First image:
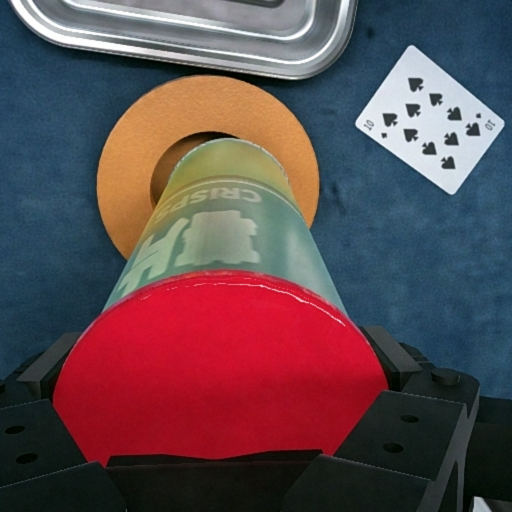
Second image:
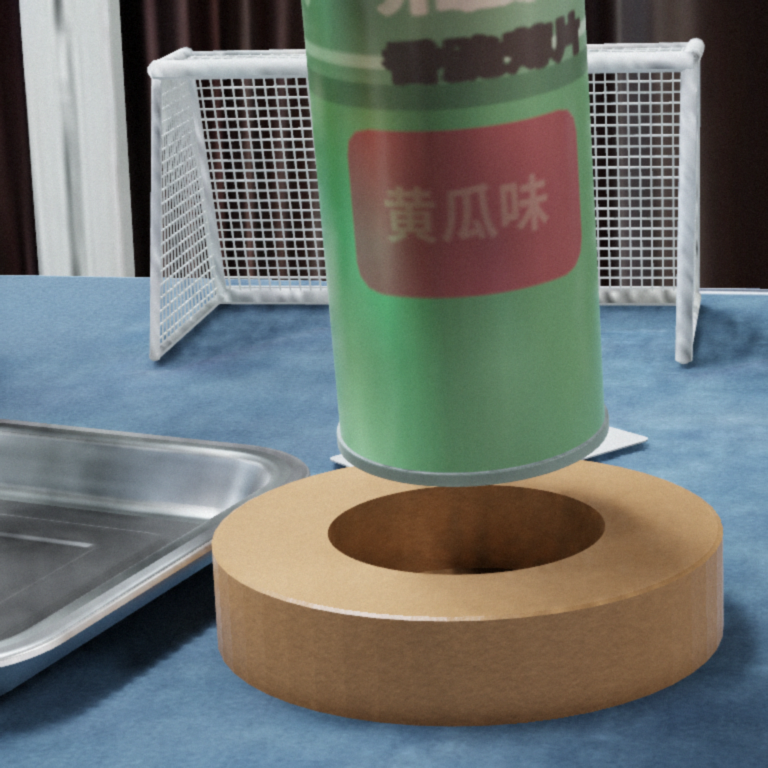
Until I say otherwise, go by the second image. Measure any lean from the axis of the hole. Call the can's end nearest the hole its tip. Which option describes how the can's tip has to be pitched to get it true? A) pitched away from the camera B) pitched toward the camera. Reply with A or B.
B

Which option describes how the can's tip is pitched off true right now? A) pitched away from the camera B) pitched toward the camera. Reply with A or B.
A

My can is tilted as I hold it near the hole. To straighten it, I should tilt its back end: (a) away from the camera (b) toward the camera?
a

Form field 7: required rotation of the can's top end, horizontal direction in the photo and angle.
Right, 2°

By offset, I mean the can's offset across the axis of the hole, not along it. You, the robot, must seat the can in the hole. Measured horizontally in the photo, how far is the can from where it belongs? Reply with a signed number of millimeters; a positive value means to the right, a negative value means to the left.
+2 mm

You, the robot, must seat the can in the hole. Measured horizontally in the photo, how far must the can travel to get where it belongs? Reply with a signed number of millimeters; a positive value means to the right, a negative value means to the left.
-2 mm

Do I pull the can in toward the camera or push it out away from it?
Pull it in toward the camera, 8 mm.

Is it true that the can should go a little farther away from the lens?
No
